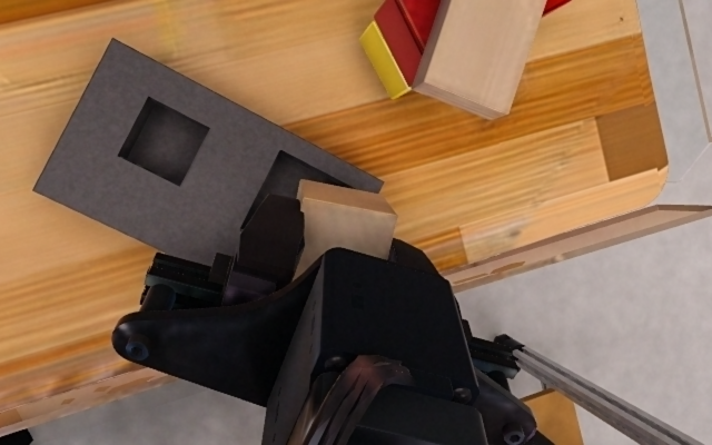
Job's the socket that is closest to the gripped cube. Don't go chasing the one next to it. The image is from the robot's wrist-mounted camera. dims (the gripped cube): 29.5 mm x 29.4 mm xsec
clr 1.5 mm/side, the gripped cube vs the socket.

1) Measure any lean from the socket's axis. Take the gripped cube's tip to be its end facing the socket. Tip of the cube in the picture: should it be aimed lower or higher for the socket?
lower
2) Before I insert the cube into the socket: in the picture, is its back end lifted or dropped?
Dropped
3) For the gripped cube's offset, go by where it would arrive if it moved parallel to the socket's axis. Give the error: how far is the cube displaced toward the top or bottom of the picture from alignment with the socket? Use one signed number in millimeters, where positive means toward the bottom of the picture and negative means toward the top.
+5.6 mm
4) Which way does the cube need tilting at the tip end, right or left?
Left
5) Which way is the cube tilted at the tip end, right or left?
Right
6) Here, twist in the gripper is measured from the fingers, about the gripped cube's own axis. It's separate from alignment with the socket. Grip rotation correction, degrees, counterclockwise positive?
-6°
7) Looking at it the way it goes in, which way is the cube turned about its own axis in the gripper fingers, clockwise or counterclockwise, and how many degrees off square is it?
6° counterclockwise
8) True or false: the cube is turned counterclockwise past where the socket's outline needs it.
True
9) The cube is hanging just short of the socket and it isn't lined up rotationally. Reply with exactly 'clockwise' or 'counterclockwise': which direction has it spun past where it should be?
counterclockwise
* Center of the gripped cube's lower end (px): [333, 226]
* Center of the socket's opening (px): [300, 210]
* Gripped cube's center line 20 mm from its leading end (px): [338, 243]
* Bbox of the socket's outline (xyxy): [238, 149, 359, 270]
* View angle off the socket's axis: 6 deg
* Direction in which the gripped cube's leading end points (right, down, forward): [-0.12, -0.26, 0.96]
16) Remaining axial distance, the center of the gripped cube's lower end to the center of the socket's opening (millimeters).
Unclear when looking along the axis: roughly 4 to 27 mm. A look from the side would help.
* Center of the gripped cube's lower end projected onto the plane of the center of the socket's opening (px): [329, 225]
